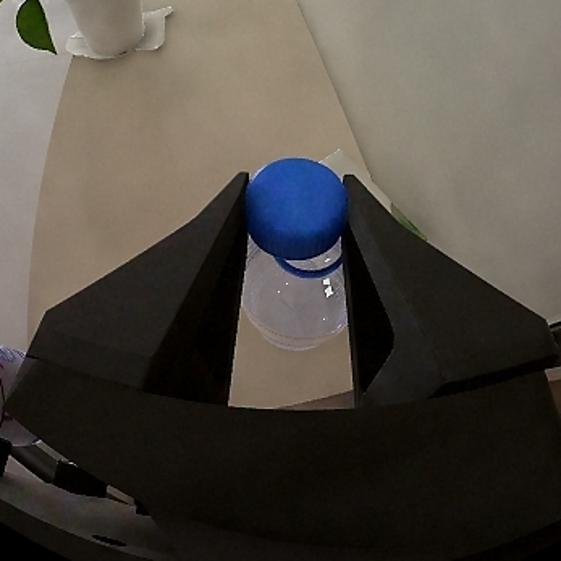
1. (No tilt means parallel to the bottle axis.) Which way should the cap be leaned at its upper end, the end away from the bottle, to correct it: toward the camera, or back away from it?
Toward the camera
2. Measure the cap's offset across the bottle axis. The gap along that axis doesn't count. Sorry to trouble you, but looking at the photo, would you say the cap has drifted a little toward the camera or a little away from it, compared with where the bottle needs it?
toward
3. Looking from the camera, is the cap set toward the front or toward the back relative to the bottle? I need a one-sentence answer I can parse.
It is set toward the front.
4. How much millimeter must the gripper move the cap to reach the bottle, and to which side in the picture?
6 mm to the right
